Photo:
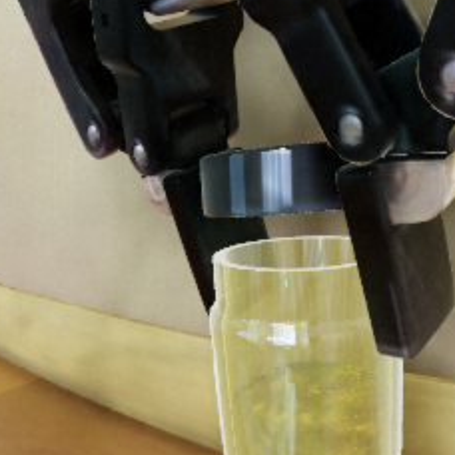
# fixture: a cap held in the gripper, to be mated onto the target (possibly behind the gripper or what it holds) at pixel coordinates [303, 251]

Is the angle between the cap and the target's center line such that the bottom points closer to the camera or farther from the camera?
closer

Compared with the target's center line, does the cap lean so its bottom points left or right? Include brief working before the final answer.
Bottom at (307, 206)
10 mm back along its center line: (304, 159)
If it were straight, that would be at (306, 159)
The difference has a component of 1.7 px left
At about 4.73 px/mm, that's 1.7 / 4.73 = 0.4 mm
Its upper end leans asin(0.4 / 10) = 2° that way, so its bottom points right
So: right
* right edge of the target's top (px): (394, 246)
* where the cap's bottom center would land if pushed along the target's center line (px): (309, 249)
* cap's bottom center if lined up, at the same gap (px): (301, 207)
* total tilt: 4°
